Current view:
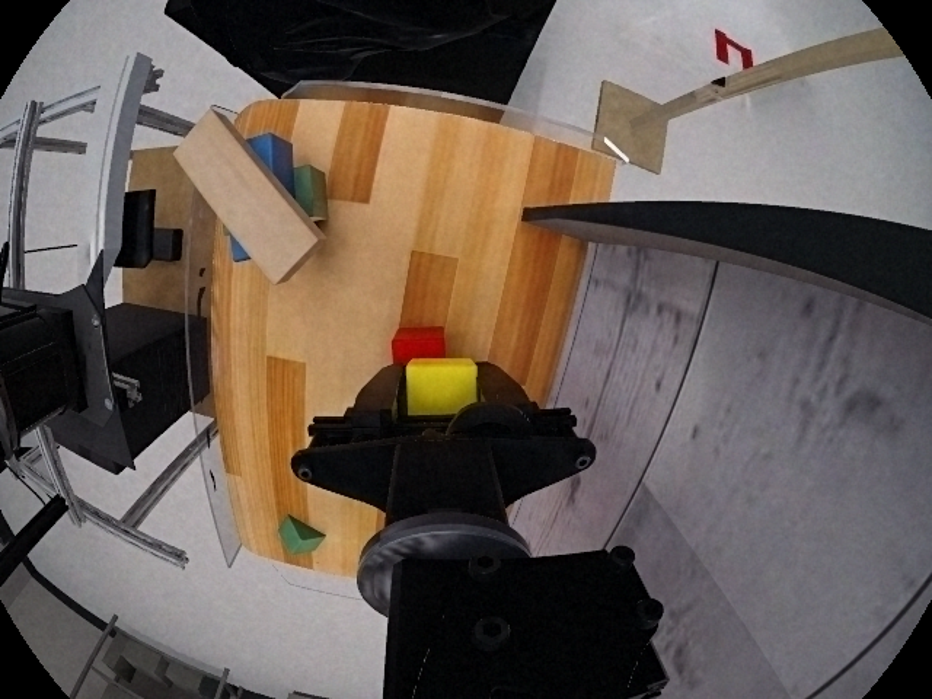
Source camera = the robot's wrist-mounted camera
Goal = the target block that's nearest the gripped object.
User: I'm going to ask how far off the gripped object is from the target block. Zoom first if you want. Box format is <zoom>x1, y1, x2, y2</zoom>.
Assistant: <zoom>370, 300, 530, 460</zoom>
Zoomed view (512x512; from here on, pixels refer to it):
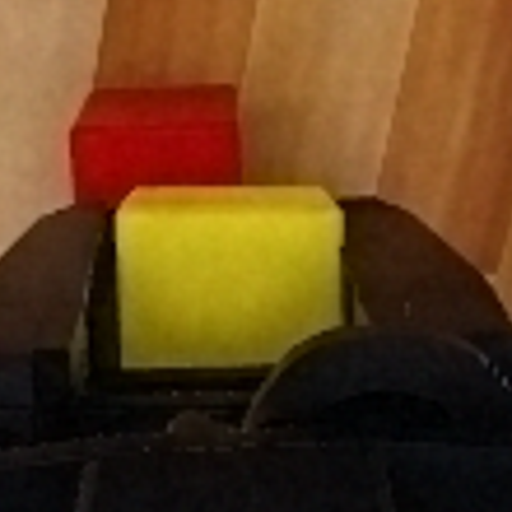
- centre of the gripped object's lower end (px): (227, 280)
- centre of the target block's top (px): (157, 206)
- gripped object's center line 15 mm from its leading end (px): (229, 298)
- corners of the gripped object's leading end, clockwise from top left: (130, 187), (324, 186), (323, 370), (133, 372)
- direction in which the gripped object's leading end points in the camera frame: [-0.08, -0.07, 0.99]
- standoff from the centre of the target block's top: 26 mm
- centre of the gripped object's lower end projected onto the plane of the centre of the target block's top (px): (226, 221)
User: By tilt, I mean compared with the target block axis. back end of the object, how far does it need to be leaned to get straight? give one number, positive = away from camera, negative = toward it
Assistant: +14°
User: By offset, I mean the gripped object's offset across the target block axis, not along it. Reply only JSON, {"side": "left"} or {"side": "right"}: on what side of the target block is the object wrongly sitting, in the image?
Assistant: {"side": "right"}
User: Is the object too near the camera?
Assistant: No
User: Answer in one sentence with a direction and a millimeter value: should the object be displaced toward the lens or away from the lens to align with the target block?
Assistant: It should be displaced 2 mm toward the lens.
